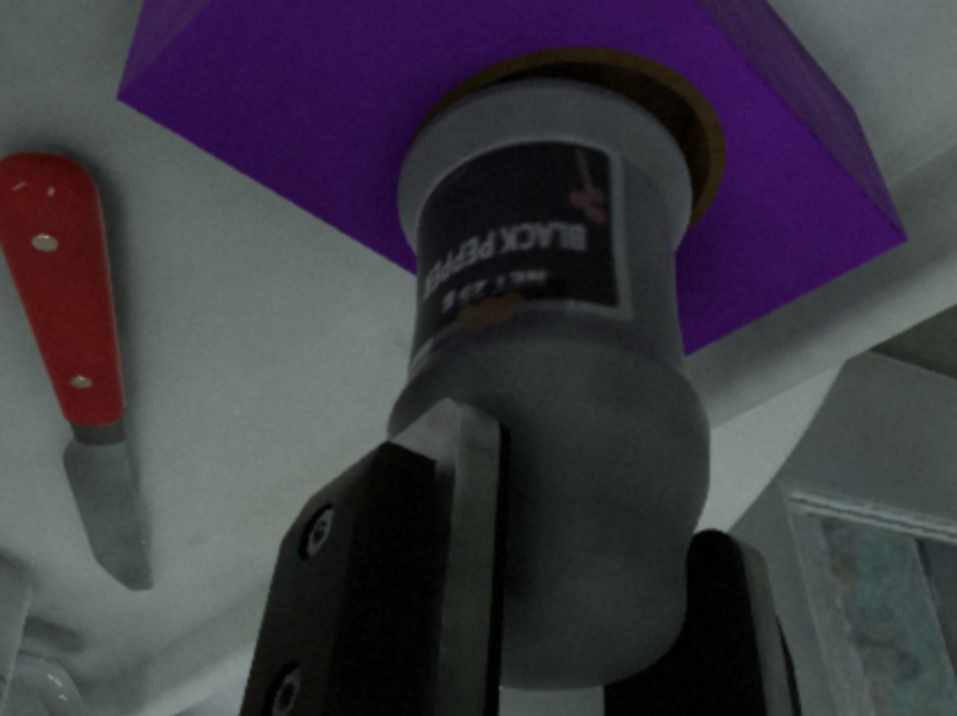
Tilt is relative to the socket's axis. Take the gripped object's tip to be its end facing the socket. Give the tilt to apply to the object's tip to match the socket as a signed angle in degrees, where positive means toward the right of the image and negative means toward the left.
-4°
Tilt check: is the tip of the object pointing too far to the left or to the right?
right
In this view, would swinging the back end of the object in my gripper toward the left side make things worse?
Yes
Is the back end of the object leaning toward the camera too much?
Yes
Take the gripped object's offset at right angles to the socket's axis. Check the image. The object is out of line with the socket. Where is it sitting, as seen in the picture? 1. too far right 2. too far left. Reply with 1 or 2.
2
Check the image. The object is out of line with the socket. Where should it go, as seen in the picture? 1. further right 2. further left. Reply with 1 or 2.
1
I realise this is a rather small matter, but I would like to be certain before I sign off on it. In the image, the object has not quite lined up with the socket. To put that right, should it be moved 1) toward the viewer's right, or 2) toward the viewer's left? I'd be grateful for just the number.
1
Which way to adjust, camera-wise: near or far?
Far.
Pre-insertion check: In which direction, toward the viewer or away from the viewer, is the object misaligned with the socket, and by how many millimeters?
Toward the viewer, 0.9 mm
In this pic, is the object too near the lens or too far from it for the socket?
Too near
